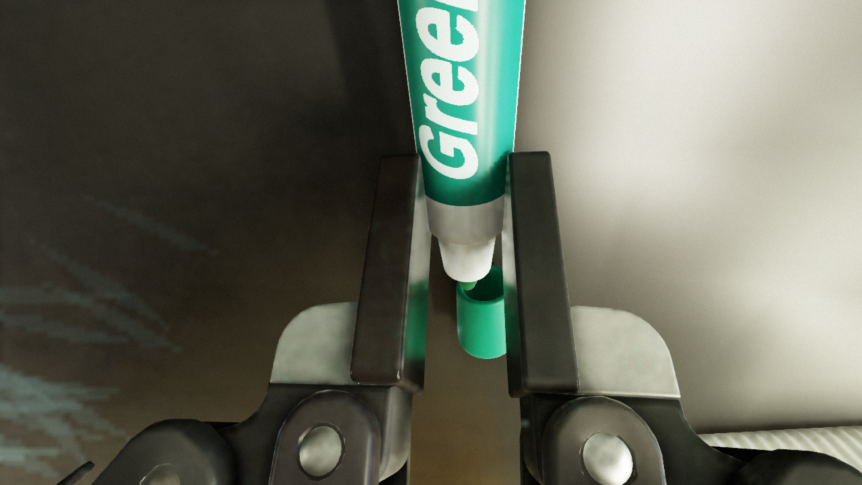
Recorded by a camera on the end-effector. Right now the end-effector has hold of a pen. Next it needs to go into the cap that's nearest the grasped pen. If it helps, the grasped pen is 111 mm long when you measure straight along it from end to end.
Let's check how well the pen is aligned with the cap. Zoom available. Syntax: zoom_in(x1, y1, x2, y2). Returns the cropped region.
zoom_in(330, 140, 660, 470)
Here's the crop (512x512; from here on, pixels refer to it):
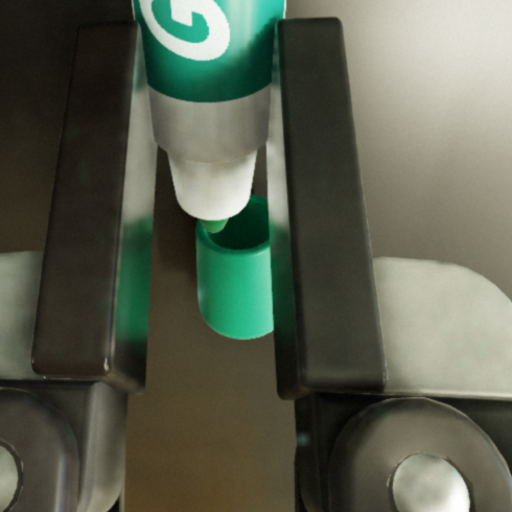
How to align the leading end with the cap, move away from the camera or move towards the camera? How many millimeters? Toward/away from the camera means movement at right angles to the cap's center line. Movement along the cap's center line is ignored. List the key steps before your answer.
Leading end at [213, 226], cap at [240, 223]
Gap along the axis ≈ 8.4 mm
Pushed straight in, it lands at [219, 261]
Its miss has a component of 35.2 px towards the camera
Scale that way ≈ 4.17 px/mm
Offset = 35.2 / 4.17 = 8.4 mm
Answer: 8.4 mm away
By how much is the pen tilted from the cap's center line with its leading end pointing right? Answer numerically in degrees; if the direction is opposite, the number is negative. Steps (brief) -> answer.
Leading end at [213, 226]
30 mm back along its center line: [209, 65]
If it were straight, that would be at [186, 60]
The difference has a component of 22.3 px right
At about 7.89 px/mm, that's 22.3 / 7.89 = 2.8 mm
Its tail end leans asin(2.8 / 30) = 5° that way, so its leading end points left
Answer: -5
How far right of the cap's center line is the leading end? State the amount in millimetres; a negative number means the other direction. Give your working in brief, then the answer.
Leading end at [213, 226], cap at [240, 223]
Gap along the axis ≈ 8.4 mm
Pushed straight in, it lands at [219, 261]
Its miss has a component of 26.1 px left
Scale that way ≈ 5.75 px/mm
Offset = 26.1 / 5.75 = 4.5 mm
Answer: -4.5
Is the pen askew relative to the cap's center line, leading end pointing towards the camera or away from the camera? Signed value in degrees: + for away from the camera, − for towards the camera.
4
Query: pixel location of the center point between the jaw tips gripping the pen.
[208, 67]
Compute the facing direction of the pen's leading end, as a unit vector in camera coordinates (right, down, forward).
[0.08, 0.75, 0.66]
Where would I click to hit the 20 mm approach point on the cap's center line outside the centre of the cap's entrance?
[229, 133]
